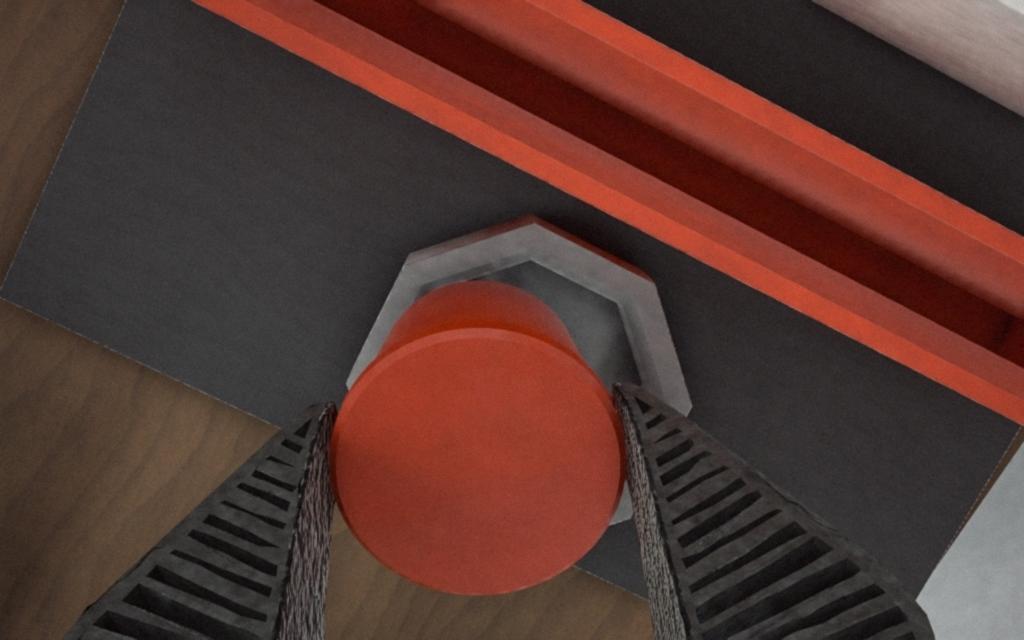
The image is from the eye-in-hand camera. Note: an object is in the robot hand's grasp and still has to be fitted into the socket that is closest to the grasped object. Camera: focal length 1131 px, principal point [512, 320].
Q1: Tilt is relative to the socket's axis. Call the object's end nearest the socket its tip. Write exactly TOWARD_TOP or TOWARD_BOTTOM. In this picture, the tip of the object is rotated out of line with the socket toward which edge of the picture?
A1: TOWARD_TOP
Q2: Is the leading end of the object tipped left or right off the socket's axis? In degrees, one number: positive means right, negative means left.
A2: +1
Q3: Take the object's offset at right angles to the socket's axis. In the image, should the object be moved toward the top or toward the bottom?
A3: Bottom
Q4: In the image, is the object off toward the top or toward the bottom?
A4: Top
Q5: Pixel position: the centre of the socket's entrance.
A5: [519, 395]
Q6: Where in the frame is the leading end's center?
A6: [479, 374]
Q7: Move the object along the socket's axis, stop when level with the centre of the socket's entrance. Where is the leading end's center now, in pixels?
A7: [479, 366]
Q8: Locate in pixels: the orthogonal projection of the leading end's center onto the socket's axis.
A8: [521, 404]
